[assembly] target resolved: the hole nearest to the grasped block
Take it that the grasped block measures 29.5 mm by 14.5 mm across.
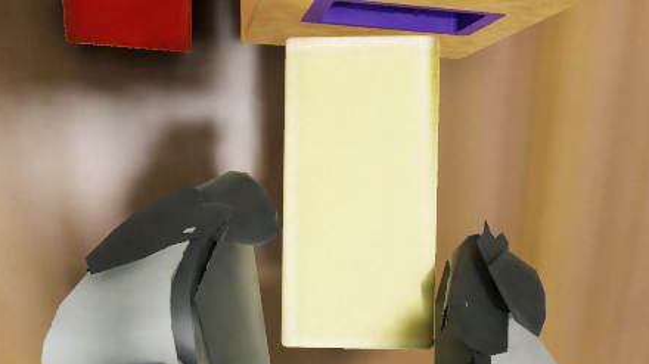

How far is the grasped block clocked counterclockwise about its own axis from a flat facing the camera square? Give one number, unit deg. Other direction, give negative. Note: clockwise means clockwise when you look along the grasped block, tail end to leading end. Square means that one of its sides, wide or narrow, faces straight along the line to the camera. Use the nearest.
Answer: 4

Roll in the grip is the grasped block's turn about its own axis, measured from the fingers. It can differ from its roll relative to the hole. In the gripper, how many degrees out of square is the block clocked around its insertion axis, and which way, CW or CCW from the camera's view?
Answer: 3° CCW

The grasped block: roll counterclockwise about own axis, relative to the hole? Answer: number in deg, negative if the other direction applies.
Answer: 19

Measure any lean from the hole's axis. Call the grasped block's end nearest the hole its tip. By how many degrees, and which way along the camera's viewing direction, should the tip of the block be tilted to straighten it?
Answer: 9° toward the camera

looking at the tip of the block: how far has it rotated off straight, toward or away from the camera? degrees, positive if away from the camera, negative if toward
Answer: +9°

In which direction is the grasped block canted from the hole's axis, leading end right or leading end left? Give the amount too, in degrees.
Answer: left, 1°

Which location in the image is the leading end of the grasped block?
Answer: (364, 49)

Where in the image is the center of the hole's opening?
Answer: (400, 18)

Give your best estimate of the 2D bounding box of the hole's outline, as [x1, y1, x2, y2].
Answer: [317, 0, 487, 33]

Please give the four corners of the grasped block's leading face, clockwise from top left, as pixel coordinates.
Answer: (284, 35), (440, 33), (436, 61), (296, 63)

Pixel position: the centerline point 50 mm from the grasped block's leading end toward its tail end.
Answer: (359, 298)

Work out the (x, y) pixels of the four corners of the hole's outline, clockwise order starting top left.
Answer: (334, 0), (487, 15), (456, 33), (317, 21)

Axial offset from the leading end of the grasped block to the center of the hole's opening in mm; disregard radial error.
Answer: 5.9 mm

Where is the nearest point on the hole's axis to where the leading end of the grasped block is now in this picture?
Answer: (399, 49)

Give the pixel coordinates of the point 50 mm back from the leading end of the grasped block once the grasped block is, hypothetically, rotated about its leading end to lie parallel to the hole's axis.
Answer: (357, 295)

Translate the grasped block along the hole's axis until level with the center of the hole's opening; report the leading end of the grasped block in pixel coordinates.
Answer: (364, 17)
